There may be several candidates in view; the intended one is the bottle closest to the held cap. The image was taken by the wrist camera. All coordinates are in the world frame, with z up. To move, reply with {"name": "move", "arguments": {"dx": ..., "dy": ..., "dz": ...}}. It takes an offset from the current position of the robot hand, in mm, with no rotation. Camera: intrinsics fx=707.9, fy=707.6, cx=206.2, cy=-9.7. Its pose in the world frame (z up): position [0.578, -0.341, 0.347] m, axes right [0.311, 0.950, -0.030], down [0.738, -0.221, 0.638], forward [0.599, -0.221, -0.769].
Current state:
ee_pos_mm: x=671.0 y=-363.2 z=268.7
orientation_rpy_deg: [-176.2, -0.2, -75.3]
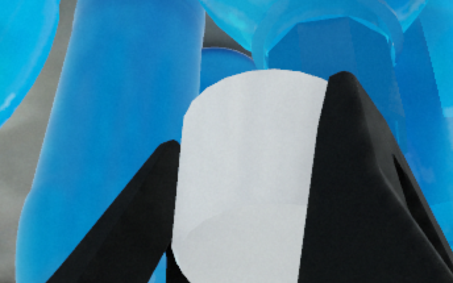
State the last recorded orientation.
[-176.2, -0.2, -75.3]
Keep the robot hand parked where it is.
{"name": "move", "arguments": {"dx": 0.0, "dy": 0.0, "dz": 0.0}}
